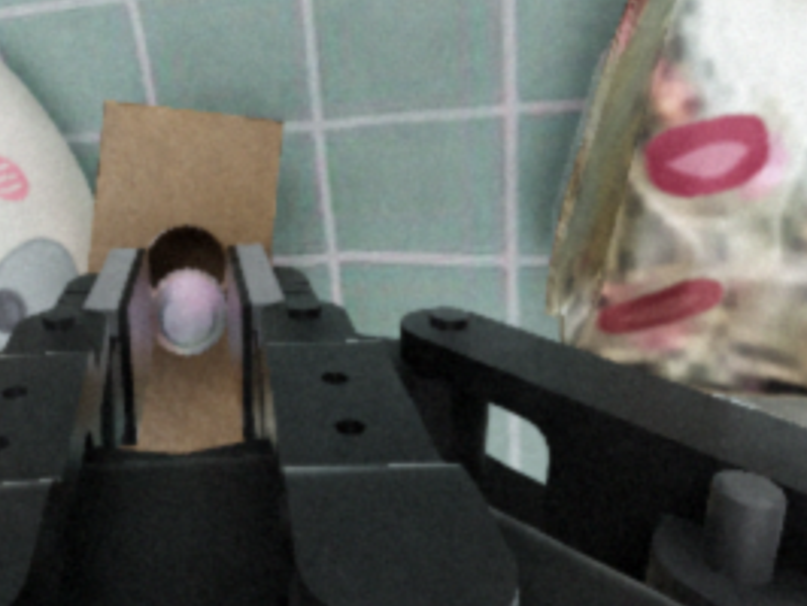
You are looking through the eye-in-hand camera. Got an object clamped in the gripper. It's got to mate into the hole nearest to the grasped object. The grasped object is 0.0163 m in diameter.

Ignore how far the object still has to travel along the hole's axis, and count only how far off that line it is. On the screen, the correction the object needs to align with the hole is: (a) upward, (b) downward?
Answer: (a) upward
